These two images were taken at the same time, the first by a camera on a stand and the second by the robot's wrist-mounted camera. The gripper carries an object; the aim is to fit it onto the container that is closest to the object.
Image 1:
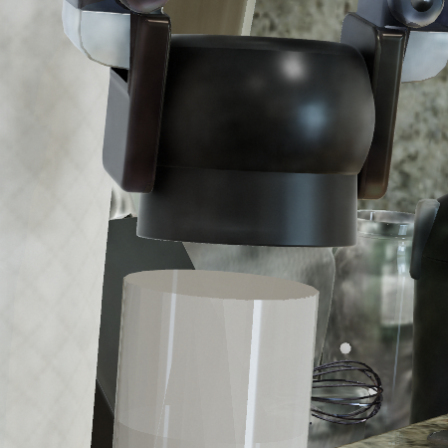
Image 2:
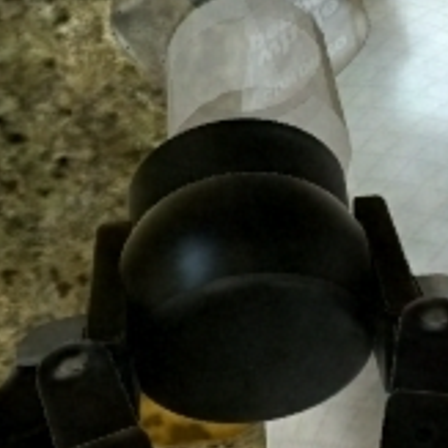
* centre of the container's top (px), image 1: (221, 284)
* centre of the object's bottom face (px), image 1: (247, 240)
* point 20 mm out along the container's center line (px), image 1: (228, 191)
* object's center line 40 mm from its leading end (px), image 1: (254, 54)
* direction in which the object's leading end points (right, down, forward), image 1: [-0.05, 1.00, 0.09]
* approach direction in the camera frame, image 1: [-0.08, 0.98, 0.16]
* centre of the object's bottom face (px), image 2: (238, 198)
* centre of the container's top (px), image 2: (260, 160)
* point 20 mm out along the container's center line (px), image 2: (268, 221)
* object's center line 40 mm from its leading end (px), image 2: (253, 351)
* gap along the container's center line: 9.3 mm
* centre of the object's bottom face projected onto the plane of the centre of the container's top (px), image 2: (235, 170)
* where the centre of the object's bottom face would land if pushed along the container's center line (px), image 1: (244, 283)
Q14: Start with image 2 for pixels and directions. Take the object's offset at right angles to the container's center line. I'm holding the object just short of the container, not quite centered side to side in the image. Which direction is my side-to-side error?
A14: Leftward.
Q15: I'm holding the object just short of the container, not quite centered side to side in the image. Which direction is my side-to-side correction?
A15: Rightward.
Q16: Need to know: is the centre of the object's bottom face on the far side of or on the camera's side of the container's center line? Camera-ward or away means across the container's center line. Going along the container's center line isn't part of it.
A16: far side
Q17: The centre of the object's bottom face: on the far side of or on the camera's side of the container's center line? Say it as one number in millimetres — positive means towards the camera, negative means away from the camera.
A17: -2.1
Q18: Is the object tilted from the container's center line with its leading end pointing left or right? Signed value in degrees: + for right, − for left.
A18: 0
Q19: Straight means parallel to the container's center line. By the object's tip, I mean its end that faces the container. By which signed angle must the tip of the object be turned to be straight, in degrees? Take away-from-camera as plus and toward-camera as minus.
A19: +5°
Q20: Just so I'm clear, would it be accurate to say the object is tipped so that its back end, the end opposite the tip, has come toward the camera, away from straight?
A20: No
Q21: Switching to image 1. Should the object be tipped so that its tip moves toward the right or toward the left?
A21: Its tip should move toward the left.
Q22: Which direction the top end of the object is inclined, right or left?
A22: It is inclined to the left.
